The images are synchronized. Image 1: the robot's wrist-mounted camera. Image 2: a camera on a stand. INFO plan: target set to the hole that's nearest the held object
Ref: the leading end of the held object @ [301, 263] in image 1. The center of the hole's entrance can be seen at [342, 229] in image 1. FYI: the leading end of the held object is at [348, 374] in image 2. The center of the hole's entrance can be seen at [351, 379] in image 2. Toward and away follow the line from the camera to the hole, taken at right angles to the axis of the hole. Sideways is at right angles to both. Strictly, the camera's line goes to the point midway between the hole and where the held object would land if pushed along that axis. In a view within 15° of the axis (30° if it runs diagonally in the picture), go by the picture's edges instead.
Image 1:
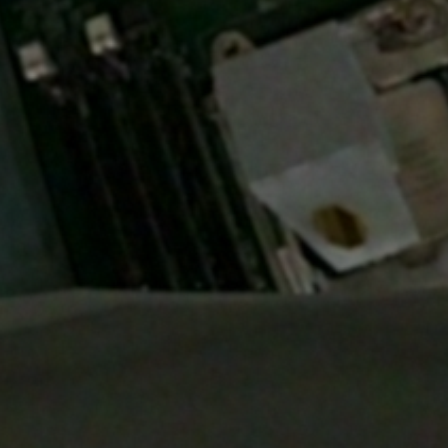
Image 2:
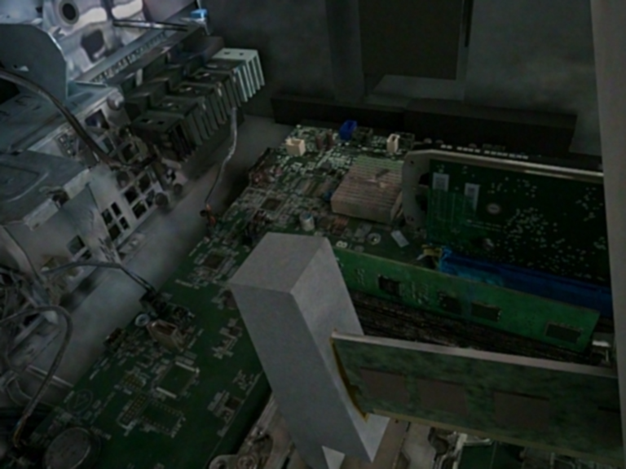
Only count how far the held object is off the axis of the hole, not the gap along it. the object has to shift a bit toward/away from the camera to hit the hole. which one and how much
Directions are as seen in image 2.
away, 16 mm
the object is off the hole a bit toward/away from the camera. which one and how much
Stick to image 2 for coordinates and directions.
toward, 16 mm
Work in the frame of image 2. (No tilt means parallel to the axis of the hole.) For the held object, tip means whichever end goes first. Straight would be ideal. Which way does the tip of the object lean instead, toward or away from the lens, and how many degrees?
Toward the lens, 4°
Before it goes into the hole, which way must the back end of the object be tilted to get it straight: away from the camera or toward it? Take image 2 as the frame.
The back end must be tilted 4° toward the camera.
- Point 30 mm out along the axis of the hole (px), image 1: [401, 390]
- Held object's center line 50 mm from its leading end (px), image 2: [585, 416]
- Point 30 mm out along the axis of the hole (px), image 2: [461, 408]
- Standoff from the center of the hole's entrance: 6 mm
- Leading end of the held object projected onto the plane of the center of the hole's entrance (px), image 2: [327, 368]
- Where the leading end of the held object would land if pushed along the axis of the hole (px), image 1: [289, 227]
